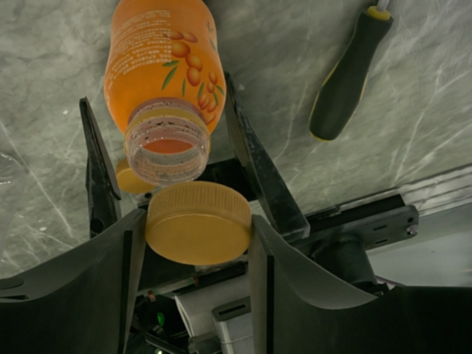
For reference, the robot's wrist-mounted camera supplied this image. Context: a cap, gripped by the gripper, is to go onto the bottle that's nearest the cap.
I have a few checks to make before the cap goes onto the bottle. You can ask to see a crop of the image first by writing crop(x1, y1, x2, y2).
crop(140, 70, 380, 310)
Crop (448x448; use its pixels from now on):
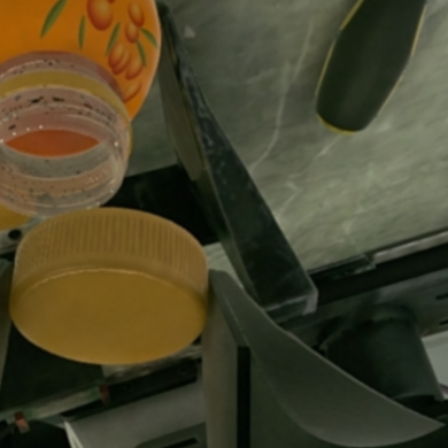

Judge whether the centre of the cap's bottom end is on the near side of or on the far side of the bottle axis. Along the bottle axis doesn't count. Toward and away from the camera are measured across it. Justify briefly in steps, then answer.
Leading end at (112, 267), bottle at (53, 175)
Gap along the axis ≈ 31.3 mm
Pushed straight on, it lands at (102, 159)
Its miss has a component of 13.6 px to the near side
Scale that way ≈ 2.77 px/mm
Offset = 13.6 / 2.77 = 4.9 mm
So: Near side

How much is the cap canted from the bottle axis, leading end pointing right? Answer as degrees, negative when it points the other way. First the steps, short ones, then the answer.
Leading end at (112, 267)
10 mm back along its center line: (109, 308)
If it were straight, that would be at (116, 309)
The difference has a component of 6.8 px left
At about 4.96 px/mm, that's 6.8 / 4.96 = 1.4 mm
Its back end leans asin(1.4 / 10) = 8° that way, so its leading end points right
So: +8

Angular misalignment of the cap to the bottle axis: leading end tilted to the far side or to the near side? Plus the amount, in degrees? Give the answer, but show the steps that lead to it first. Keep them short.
If it were straight, the cap would be seen about 57° from end-on
It's seen about 55° from end-on
Its back end leans 57 - 55 = 2° to the near side, so its leading end points to the far side
So: 2° to the far side
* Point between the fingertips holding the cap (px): (113, 261)
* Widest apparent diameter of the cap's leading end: 192 px
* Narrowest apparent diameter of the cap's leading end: 110 px
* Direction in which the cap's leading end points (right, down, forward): [0.00, -0.76, 0.65]
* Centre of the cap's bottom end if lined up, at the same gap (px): (57, 284)
